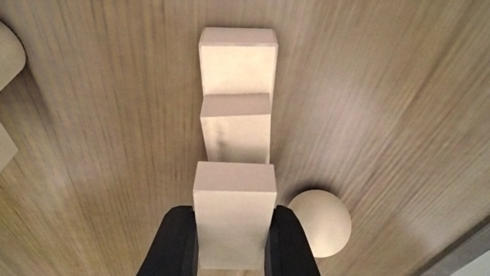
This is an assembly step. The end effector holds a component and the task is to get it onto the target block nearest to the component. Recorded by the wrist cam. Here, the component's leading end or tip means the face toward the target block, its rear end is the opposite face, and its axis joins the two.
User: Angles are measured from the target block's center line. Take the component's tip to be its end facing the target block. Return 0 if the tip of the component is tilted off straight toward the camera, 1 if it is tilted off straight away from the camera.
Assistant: 1

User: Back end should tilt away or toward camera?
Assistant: away

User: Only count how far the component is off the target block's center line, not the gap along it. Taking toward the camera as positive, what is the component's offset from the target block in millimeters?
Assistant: -13.3 mm

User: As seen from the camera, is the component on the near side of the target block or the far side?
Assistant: far

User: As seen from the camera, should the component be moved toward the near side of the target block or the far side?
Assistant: near

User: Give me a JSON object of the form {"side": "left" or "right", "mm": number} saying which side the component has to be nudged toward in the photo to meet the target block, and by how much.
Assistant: {"side": "right", "mm": 2.7}

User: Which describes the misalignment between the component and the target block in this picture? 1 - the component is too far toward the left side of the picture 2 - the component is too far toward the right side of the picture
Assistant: 1

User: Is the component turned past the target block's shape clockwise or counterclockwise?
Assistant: clockwise

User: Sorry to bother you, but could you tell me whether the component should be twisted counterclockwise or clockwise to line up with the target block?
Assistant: Counterclockwise

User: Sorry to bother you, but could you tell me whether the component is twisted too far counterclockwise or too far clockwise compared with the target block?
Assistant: Clockwise
